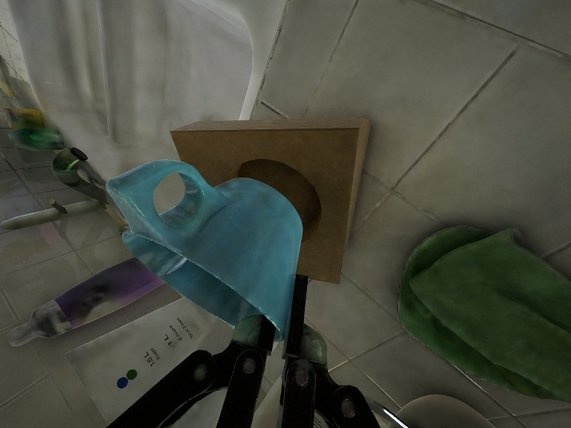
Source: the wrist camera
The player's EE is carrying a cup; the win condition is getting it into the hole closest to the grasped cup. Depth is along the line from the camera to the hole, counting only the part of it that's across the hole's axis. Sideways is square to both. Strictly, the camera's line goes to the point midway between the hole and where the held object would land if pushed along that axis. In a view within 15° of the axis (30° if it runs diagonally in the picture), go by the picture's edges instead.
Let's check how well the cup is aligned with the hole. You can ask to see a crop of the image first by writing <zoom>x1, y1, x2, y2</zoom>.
<zoom>130, 70, 390, 330</zoom>
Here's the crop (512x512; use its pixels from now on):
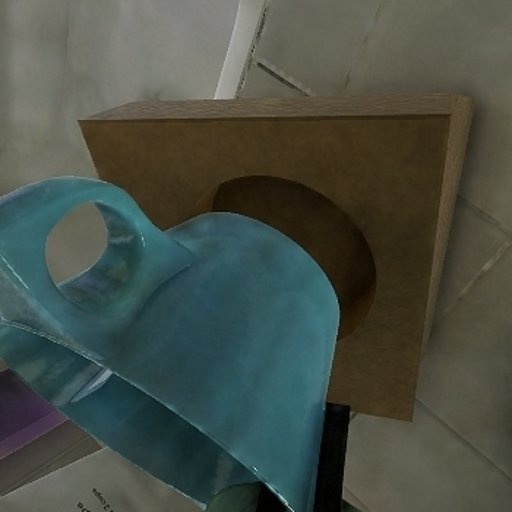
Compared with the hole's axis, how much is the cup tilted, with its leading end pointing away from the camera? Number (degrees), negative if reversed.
-14
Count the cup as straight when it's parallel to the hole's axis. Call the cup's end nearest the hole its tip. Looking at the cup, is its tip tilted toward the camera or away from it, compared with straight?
toward
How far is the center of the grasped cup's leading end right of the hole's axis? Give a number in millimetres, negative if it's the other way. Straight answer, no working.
-3.3
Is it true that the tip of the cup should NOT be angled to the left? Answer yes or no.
no
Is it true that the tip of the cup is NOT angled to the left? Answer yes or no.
yes
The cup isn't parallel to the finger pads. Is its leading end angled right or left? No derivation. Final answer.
right
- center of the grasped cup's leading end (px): (257, 286)
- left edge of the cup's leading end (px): (182, 235)
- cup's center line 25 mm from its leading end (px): (220, 336)
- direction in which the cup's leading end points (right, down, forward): [0.42, -0.66, 0.62]
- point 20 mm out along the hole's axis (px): (257, 304)
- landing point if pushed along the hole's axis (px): (268, 269)
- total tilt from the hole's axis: 14 deg
